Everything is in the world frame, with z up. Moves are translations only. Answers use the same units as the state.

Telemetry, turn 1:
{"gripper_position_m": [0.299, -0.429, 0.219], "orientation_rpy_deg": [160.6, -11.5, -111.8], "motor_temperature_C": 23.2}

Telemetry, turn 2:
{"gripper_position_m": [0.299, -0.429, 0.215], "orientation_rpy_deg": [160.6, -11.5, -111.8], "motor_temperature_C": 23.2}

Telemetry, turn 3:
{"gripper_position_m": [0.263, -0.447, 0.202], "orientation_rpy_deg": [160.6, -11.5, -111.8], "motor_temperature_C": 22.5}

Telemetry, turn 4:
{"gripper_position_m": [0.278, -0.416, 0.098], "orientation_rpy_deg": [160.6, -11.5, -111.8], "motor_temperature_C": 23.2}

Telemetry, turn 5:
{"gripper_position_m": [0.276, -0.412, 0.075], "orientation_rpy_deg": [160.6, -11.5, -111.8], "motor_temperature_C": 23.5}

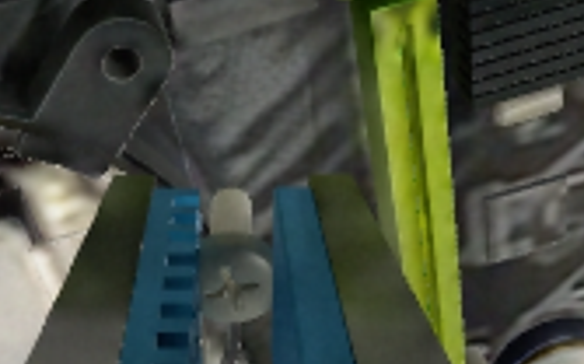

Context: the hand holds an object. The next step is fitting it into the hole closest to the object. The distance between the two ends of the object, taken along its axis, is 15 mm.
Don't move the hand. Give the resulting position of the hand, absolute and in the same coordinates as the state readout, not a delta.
[0.276, -0.412, 0.075]
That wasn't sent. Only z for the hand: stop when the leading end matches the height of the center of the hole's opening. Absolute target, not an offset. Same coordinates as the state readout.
[0.276, -0.412, 0.051]
